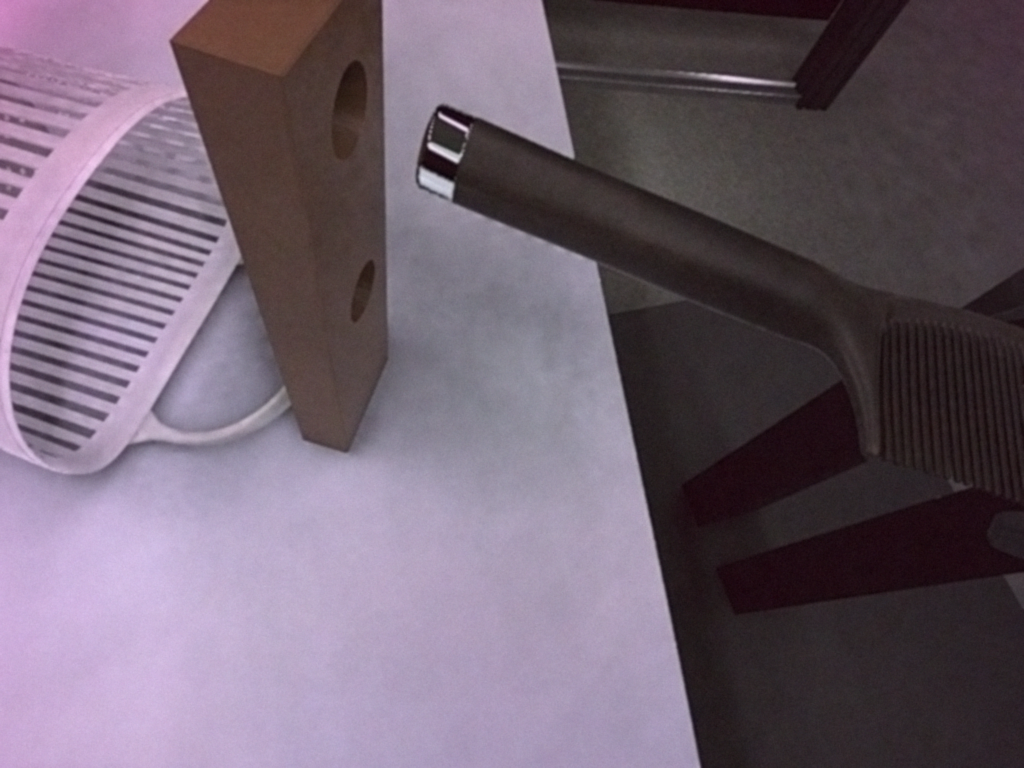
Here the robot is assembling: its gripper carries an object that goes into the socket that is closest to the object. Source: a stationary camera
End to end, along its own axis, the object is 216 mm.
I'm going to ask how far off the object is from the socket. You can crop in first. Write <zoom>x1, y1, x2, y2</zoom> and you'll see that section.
<zoom>260, 0, 780, 520</zoom>
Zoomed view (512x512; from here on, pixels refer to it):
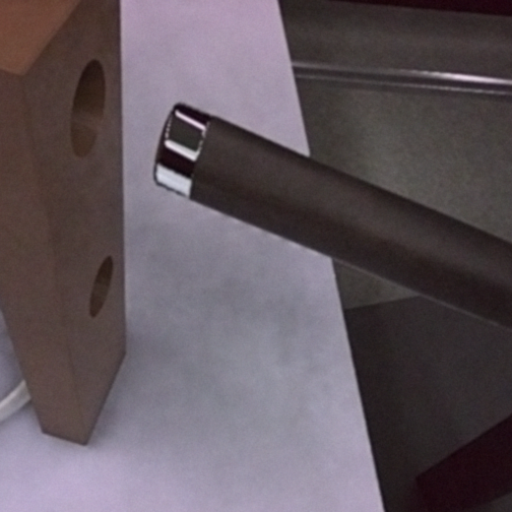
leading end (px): (164, 143)
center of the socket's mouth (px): (88, 110)
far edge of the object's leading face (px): (170, 144)
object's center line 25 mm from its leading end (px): (268, 183)
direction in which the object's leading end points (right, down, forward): [-0.94, -0.33, -0.10]
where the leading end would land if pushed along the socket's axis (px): (89, 119)
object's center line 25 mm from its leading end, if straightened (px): (270, 177)

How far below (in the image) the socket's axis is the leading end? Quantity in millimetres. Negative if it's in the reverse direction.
2

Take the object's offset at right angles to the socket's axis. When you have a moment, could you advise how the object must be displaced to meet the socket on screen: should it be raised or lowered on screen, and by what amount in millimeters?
Raised, 2 mm

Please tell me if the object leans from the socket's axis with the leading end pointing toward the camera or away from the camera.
toward

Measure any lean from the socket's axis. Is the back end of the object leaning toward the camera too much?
No

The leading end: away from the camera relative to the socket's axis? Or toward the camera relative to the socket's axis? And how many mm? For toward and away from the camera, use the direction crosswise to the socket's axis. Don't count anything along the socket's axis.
1 mm away

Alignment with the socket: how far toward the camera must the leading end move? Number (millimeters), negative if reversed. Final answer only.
1

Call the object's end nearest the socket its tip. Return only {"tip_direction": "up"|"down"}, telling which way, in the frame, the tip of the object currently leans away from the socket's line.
{"tip_direction": "up"}

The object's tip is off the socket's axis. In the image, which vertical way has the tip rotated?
Up
